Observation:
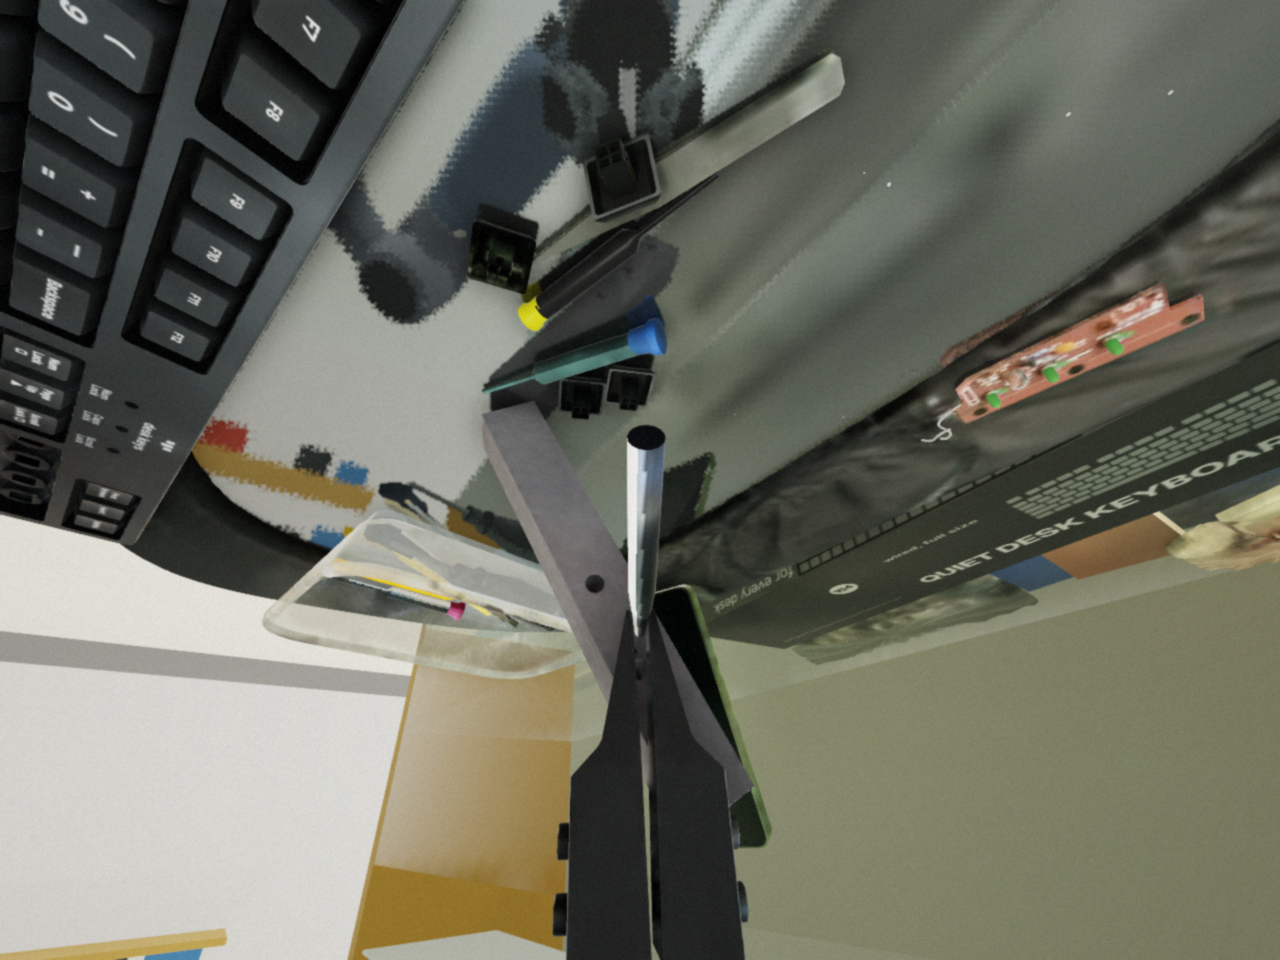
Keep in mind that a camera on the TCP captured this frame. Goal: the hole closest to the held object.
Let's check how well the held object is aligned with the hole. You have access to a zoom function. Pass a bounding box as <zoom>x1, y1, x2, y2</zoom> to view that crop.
<zoom>550, 550, 710, 710</zoom>
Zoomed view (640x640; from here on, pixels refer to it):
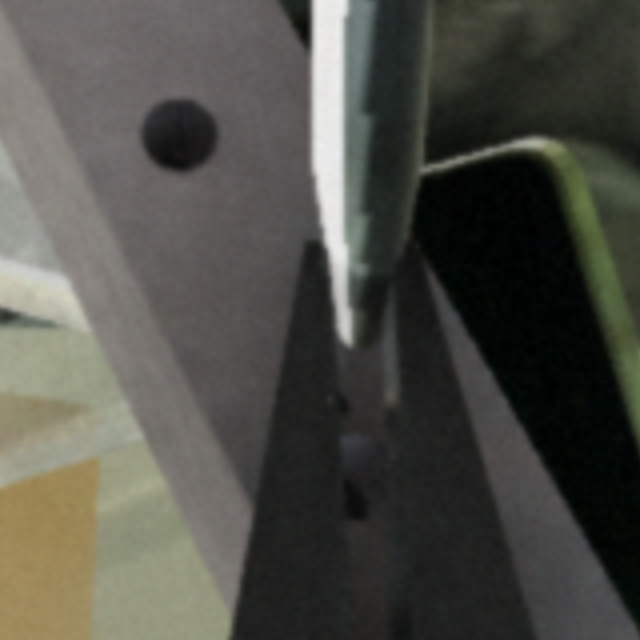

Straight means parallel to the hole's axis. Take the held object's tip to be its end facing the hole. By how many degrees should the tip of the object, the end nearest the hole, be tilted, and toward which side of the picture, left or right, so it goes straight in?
11° to the left

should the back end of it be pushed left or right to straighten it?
right

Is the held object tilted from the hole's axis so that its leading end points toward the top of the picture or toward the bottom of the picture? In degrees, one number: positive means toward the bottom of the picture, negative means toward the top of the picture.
9

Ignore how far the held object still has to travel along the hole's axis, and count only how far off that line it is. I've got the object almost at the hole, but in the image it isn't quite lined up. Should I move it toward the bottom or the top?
bottom

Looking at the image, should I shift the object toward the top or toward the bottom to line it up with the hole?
Shift it toward the bottom of the image.
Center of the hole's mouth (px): [360, 476]
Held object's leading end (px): [363, 326]
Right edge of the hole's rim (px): [402, 478]
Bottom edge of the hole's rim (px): [360, 521]
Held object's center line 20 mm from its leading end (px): [367, 150]
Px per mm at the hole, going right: 13.7
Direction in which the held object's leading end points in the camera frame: [-0.01, 0.70, 0.71]
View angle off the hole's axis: 18°
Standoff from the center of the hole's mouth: 25.1 mm
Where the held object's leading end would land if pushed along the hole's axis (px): [291, 436]
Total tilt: 14°
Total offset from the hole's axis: 5.7 mm
